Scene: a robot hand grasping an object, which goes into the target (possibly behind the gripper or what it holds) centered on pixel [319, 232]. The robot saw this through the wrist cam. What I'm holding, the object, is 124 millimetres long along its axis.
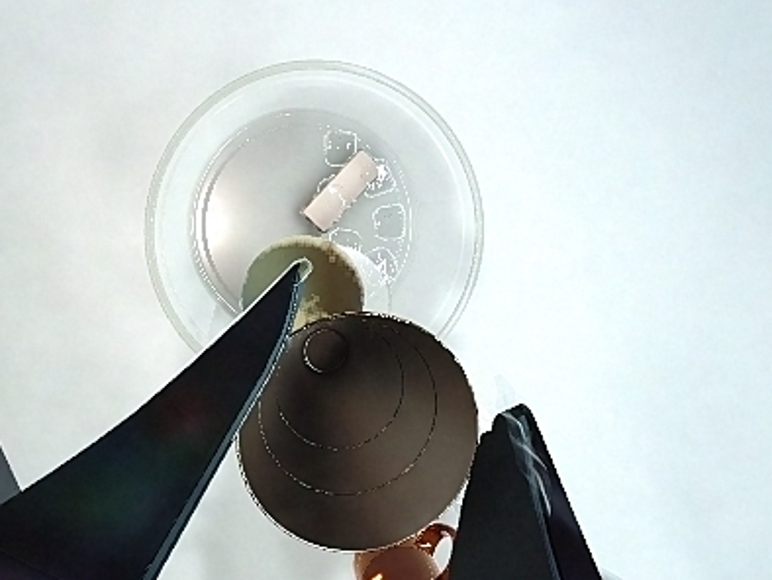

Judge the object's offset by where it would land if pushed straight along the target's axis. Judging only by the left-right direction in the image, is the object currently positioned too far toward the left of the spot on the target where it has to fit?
Yes
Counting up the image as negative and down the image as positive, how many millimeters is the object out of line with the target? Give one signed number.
+26.7 mm
